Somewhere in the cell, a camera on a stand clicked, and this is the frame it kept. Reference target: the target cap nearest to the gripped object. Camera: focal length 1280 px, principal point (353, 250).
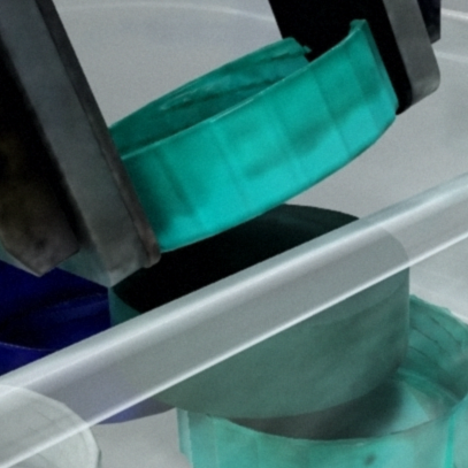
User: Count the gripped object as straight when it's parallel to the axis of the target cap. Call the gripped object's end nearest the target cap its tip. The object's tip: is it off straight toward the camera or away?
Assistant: Toward, by 9°.

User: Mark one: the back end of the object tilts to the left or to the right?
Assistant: left

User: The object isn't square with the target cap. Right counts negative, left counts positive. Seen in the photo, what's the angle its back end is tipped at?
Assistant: 24°

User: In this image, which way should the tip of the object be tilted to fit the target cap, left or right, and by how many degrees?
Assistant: Left, 24 degrees
